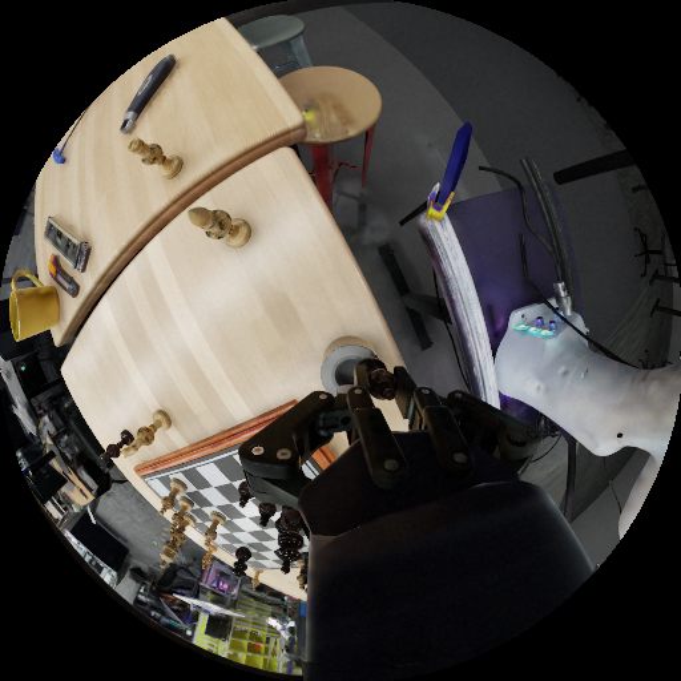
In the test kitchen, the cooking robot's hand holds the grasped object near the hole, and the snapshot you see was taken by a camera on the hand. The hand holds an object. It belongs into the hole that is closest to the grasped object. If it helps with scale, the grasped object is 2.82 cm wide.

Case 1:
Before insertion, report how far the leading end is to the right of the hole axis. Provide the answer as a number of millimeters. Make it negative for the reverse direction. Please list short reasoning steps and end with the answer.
Leading end at [369, 373], hole at [351, 375]
Gap along the axis ≈ 6.2 mm
Pushed straight in, it lands at [368, 370]
Its miss has a component of 17.4 px to the right
Scale that way ≈ 1.14 px/mm
Offset = 17.4 / 1.14 = 15.3 mm
Answer: 15.3
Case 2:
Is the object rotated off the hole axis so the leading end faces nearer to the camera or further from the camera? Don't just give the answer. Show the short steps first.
If it were straight, the object would be seen about 24° from end-on
It's seen about 15° from end-on
Its tail end leans 24 - 15 = 9° nearer to the camera, so its leading end points further from the camera
Answer: Further
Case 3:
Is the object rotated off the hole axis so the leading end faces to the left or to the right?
Left
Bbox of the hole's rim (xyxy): [334, 359, 369, 390]
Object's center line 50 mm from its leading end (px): [383, 387]
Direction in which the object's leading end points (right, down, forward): [-0.06, -0.05, 1.00]
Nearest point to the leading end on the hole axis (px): [352, 378]
